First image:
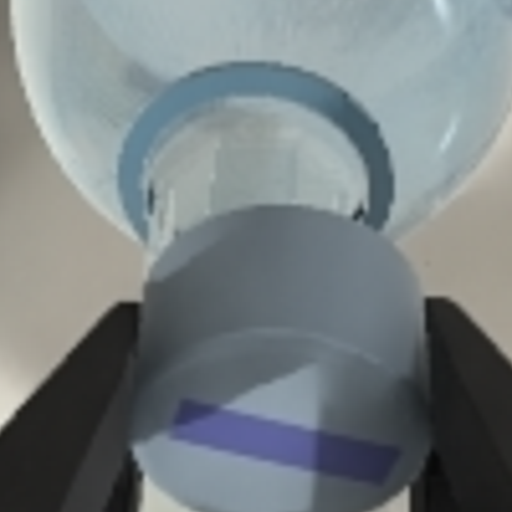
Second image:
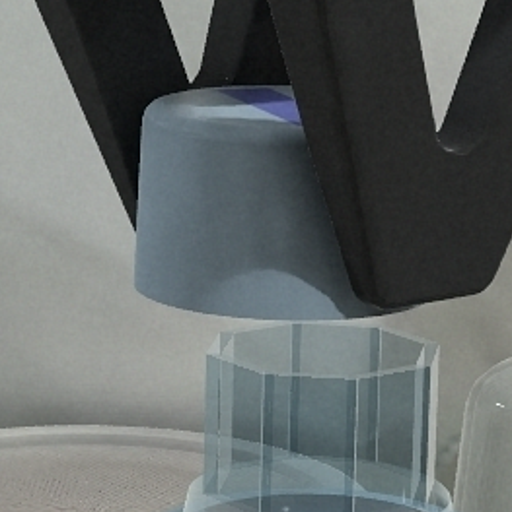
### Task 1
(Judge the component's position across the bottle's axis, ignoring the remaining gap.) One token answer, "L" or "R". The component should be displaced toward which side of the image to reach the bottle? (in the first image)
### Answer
L

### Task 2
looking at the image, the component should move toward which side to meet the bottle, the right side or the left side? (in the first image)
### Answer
the left side

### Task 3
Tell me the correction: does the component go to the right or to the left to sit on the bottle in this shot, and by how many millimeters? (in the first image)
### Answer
To the left, 4 millimeters

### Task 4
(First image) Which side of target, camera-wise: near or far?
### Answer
Near.

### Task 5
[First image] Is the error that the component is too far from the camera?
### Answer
No
